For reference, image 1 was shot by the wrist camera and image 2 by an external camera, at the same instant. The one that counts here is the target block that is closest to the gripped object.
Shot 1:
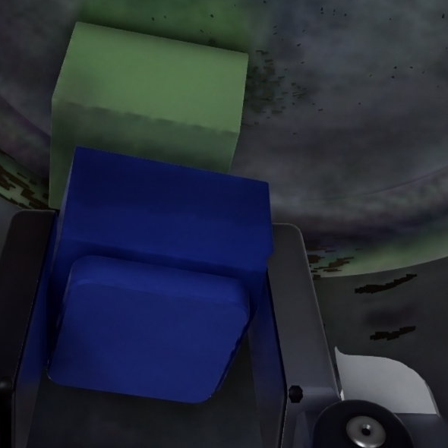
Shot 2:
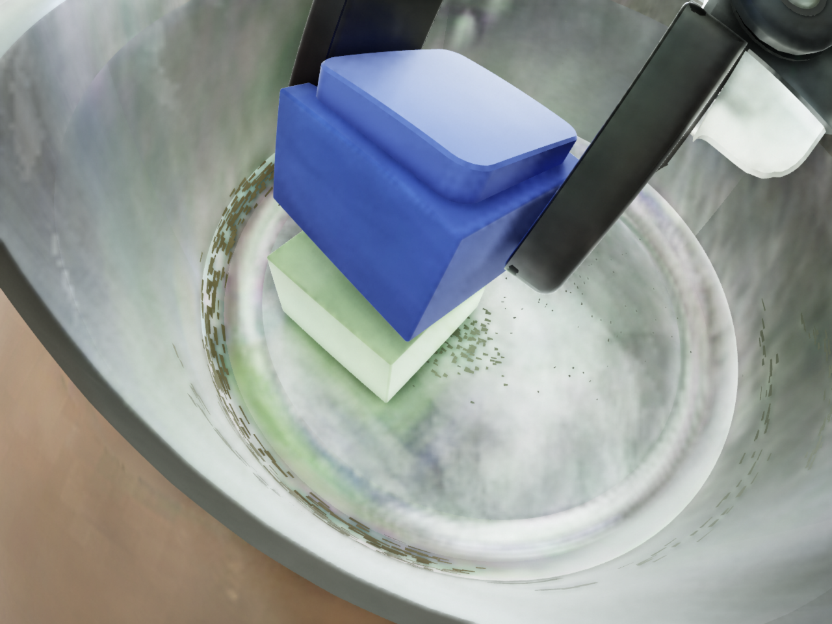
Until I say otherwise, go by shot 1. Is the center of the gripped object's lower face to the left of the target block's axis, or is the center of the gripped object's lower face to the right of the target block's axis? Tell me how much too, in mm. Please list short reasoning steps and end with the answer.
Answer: Leading end at (152, 228), target block at (137, 173)
Gap along the axis ≈ 11.0 mm
Pushed straight on, it lands at (162, 177)
Its miss has a component of 24.6 px right
Scale that way ≈ 5.64 px/mm
Offset = 24.6 / 5.64 = 4.4 mm
Final answer: 4.4 mm right
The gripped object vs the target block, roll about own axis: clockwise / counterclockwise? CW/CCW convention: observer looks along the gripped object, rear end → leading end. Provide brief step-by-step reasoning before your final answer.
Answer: Across its leading end, its midline runs from (59, 211) to (242, 243)
Matched to the target block, that would run from (58, 218) to (244, 237)
So it's rolled about 6° clockwise
Final answer: Clockwise
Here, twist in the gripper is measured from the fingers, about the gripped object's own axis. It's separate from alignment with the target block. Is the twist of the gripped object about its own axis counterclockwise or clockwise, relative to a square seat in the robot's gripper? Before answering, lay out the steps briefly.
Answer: Across its leading end, its midline runs from (59, 211) to (242, 243)
Square in the fingers, that would run from (58, 222) to (245, 233)
So it's rolled about 10° clockwise
Final answer: Clockwise
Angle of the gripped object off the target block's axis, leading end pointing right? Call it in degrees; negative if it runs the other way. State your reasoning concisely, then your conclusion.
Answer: Leading end at (152, 228)
20 mm back along its center line: (146, 327)
If it were straight, that would be at (133, 335)
The difference has a component of 11.2 px right
At about 6.54 px/mm, that's 11.2 / 6.54 = 1.7 mm
Its rear end leans asin(1.7 / 20) = 5° that way, so its leading end points left
Final answer: -5
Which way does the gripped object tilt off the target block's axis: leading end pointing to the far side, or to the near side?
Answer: Far side
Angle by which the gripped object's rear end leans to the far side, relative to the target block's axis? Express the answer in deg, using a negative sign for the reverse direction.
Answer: -8
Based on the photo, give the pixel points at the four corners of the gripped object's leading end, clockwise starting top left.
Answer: (75, 144), (269, 180), (217, 299), (45, 271)
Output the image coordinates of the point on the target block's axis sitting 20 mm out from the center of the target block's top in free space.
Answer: (117, 269)
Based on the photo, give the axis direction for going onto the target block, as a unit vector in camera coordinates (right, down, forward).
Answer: [0.09, -0.71, 0.70]
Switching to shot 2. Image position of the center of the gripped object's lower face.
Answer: (410, 222)
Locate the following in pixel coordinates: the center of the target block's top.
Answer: (385, 253)
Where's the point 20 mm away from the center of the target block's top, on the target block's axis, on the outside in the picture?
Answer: (393, 166)
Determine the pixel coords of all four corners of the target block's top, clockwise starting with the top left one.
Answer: (264, 254), (381, 176), (501, 254), (391, 365)
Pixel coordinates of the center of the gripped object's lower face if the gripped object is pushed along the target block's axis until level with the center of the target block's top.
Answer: (403, 265)
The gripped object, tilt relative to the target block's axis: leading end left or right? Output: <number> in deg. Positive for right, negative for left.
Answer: -9
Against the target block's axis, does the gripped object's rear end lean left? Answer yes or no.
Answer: No
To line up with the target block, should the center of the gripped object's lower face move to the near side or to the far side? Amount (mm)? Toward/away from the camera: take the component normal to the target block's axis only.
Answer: 2.4 mm to the far side
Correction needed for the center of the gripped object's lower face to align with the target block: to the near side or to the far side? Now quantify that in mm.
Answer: 2.4 mm to the far side
